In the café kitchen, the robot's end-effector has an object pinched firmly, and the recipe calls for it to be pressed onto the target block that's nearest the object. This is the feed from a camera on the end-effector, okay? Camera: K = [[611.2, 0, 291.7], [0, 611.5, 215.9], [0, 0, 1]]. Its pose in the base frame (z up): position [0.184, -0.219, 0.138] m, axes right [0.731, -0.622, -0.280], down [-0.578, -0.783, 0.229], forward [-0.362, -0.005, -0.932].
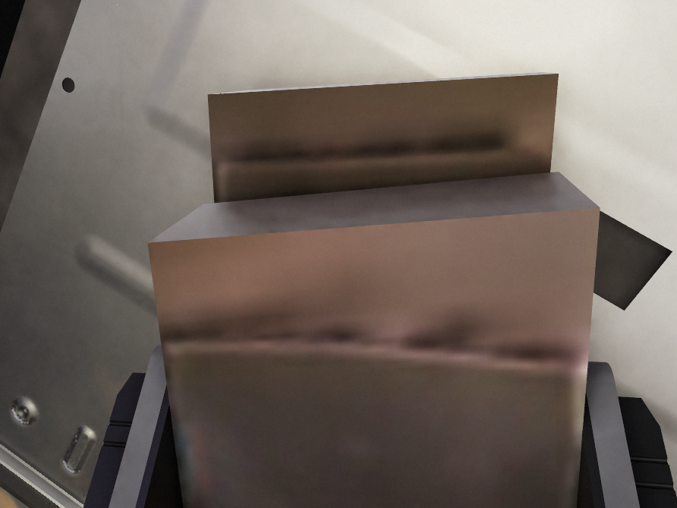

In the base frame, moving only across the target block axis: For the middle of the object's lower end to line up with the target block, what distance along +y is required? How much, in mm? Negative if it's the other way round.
+7
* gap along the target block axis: 6 mm
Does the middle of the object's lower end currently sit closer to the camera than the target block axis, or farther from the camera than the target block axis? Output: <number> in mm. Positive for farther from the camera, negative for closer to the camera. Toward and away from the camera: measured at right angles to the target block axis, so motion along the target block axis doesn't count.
+6
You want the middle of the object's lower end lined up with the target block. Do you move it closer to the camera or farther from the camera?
closer
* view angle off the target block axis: 25°
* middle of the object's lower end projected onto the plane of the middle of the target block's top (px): (377, 356)
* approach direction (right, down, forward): [0.28, -0.23, 0.93]
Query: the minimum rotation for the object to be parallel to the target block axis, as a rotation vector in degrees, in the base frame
[-4, -3, 0]
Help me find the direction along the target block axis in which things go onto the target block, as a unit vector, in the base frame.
[0.00, 0.00, -1.00]
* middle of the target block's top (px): (368, 329)
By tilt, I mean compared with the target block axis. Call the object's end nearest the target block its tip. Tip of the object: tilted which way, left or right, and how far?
5° to the left
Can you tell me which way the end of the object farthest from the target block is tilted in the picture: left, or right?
Right
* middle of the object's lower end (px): (373, 369)
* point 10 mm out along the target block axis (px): (361, 347)
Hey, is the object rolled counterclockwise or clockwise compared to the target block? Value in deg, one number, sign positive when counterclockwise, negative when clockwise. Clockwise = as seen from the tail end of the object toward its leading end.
+1
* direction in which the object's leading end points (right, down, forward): [0.20, -0.25, 0.95]
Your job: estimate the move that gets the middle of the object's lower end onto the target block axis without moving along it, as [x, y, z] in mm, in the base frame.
[2.6, 6.8, 0.0]
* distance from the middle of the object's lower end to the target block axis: 7 mm
